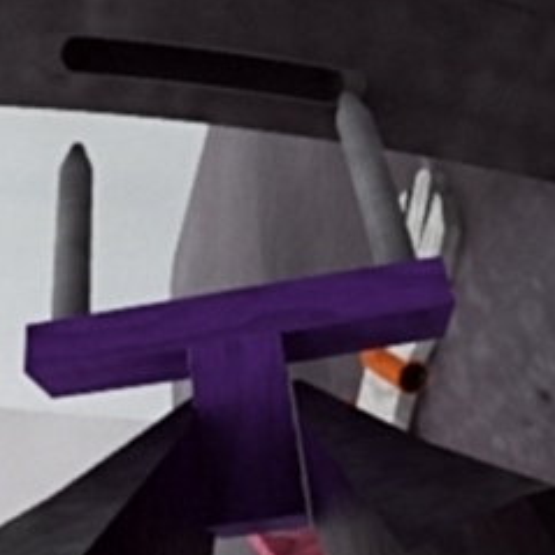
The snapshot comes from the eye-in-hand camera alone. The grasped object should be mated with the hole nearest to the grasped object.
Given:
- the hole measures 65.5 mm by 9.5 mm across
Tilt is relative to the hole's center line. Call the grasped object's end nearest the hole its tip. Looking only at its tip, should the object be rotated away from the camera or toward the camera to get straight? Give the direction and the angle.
Away from the camera, 9.0°
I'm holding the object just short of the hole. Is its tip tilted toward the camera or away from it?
Toward the camera.
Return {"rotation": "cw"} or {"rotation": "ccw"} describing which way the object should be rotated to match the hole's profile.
{"rotation": "cw"}
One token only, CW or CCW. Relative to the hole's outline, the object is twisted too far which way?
CCW
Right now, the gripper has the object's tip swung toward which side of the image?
Left
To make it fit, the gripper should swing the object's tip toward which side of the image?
Right
